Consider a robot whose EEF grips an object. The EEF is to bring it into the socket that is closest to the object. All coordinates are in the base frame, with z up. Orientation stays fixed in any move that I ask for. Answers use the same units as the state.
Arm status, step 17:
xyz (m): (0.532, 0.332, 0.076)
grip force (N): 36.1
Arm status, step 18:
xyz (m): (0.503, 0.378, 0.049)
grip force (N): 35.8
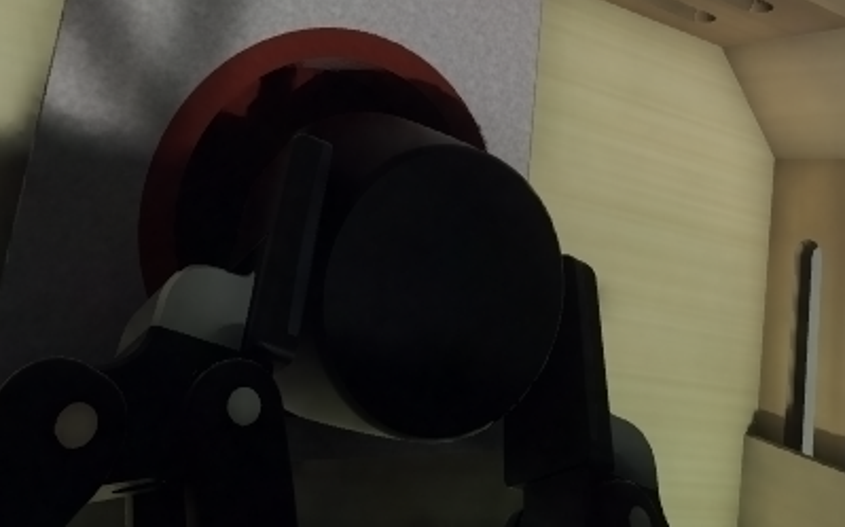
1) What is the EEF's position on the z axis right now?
0.049 m
